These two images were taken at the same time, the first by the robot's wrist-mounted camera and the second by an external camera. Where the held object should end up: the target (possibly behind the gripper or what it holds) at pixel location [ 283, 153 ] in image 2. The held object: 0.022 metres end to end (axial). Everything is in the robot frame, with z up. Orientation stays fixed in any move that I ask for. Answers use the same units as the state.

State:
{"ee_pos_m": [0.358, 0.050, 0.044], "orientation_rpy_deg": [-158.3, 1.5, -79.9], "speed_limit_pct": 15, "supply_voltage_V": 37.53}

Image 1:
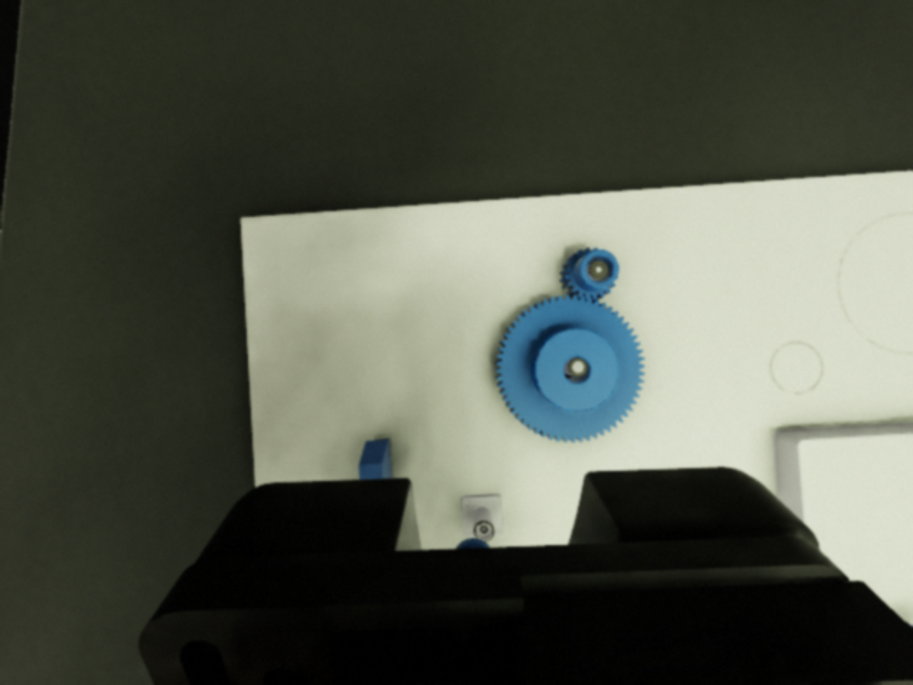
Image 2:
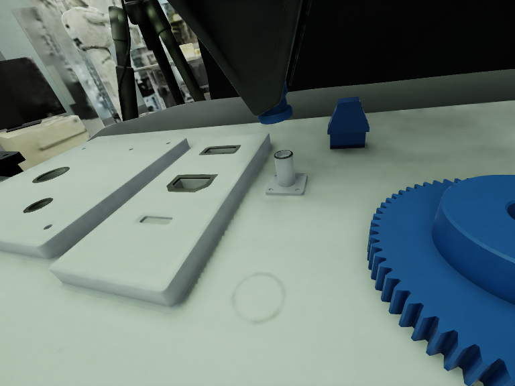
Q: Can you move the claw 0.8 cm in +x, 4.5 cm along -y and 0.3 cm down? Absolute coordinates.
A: [0.366, 0.005, 0.041]
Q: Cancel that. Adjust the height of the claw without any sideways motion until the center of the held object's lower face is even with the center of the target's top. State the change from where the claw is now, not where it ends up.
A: [0.000, 0.000, -0.014]
